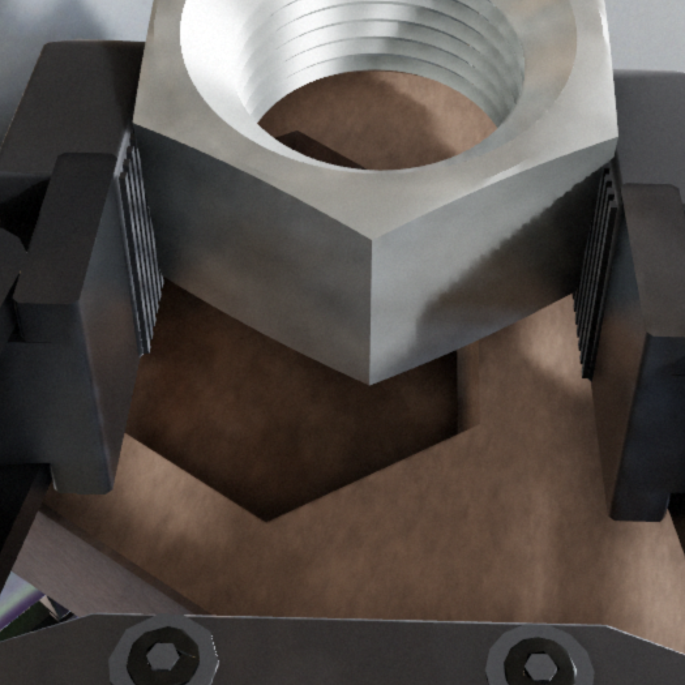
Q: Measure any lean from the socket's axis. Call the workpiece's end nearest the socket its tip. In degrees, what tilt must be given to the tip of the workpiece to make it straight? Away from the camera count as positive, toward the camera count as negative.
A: +2.9°
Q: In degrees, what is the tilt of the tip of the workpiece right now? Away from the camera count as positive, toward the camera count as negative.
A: -2.9°
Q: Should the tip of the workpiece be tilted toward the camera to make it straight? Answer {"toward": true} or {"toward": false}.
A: {"toward": false}
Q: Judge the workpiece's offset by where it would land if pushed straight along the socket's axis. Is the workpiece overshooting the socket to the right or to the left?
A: right
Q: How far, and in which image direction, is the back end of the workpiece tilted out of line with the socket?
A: 5.9° to the left
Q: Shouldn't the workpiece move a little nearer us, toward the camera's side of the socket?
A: Yes
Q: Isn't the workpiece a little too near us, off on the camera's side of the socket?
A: No
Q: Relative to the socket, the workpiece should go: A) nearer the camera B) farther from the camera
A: A
